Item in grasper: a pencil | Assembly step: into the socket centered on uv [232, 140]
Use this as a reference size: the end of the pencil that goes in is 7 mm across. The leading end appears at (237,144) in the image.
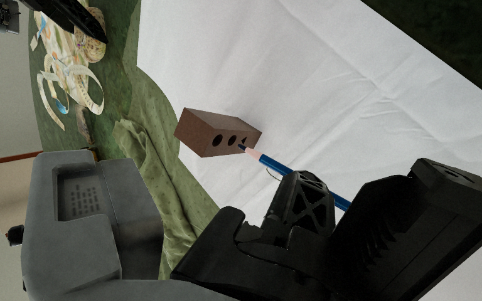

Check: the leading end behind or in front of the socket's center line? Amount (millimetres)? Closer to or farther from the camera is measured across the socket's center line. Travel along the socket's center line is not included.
In front, 8.1 mm
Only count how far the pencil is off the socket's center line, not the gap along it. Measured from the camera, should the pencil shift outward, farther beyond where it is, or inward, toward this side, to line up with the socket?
Outward
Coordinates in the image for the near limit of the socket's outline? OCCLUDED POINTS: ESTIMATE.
(229,138)
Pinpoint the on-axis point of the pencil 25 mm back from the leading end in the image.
(265,160)
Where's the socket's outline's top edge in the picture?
(235,135)
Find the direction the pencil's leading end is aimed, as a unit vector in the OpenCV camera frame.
[-0.80, -0.46, 0.38]
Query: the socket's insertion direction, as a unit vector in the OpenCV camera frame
[-0.75, -0.53, 0.40]
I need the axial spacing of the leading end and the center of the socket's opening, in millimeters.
10.5 mm
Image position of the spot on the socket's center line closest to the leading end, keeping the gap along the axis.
(241,147)
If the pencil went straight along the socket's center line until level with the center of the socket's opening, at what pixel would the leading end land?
(228,137)
